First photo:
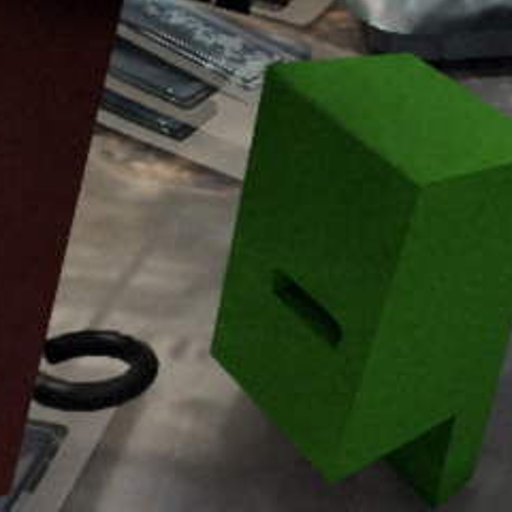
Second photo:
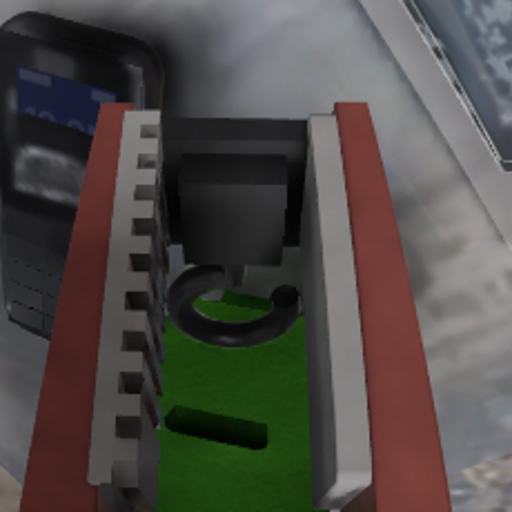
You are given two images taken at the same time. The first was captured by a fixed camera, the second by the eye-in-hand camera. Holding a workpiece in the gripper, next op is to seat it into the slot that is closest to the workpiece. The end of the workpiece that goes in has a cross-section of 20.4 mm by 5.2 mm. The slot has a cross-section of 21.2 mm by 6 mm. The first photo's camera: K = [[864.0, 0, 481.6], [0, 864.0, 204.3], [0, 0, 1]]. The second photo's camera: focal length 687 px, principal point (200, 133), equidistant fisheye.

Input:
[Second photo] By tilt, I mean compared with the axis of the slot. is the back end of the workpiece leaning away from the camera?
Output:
no

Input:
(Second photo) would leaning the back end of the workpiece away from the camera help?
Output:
yes

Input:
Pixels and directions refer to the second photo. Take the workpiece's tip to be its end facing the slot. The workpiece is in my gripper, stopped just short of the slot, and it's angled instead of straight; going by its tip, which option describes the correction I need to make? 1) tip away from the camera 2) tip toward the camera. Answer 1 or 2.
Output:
2

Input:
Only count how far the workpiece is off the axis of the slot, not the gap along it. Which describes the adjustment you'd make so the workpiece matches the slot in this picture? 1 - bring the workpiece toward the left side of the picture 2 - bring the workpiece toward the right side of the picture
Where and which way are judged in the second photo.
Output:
1

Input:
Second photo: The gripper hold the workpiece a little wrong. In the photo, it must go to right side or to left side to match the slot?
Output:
Left side

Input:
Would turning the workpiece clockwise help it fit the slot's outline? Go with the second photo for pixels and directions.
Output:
Yes.
